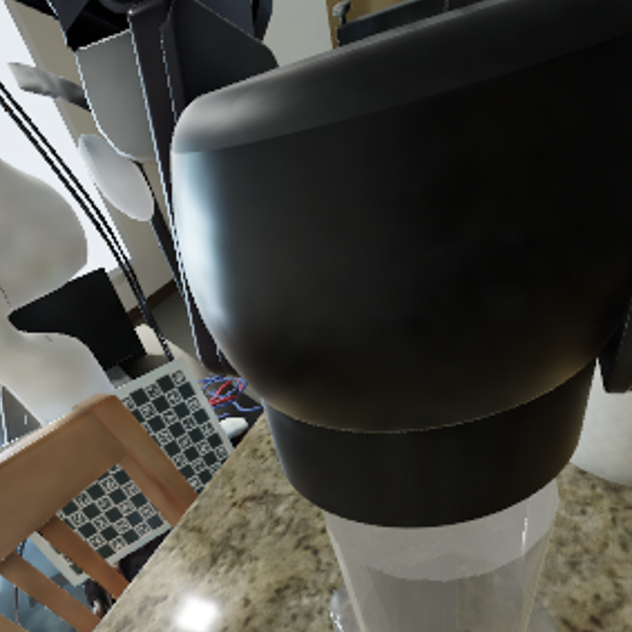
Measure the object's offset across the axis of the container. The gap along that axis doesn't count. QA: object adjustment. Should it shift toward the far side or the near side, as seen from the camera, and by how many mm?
Near side, 1.9 mm
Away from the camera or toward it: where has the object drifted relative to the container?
Away from it
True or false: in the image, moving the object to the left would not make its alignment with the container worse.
False
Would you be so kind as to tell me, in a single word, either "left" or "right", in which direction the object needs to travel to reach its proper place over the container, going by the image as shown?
right
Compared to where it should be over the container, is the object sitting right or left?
left
